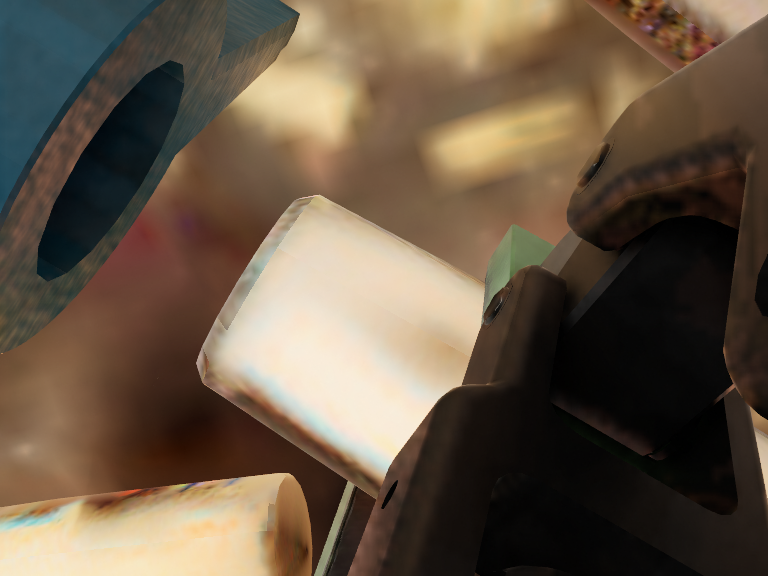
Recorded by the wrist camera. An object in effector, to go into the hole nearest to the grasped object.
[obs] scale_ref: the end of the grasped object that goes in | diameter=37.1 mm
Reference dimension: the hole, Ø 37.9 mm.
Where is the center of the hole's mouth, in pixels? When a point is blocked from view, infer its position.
(115, 172)

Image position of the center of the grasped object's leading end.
(249, 281)

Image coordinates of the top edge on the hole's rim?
(183, 65)

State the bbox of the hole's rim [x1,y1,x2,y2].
[36, 60, 184, 279]

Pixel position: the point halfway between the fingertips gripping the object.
(483, 392)

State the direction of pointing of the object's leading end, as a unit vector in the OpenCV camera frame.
[-0.86, -0.51, -0.05]

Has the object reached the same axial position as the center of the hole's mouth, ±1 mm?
no

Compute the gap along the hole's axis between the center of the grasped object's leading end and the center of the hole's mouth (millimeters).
25.6 mm

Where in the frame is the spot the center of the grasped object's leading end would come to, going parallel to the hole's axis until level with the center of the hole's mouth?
(101, 193)

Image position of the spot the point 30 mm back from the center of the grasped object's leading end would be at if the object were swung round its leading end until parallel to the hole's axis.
(414, 380)

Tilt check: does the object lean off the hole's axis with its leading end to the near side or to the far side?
far side

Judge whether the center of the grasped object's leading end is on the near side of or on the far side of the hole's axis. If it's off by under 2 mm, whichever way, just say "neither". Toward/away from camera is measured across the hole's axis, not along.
neither

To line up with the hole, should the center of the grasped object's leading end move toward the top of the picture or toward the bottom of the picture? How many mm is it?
up, 3.7 mm

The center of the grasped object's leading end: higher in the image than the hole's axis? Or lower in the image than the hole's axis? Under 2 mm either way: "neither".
lower

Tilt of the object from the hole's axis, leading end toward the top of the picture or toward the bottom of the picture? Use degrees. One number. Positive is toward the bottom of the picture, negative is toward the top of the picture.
0
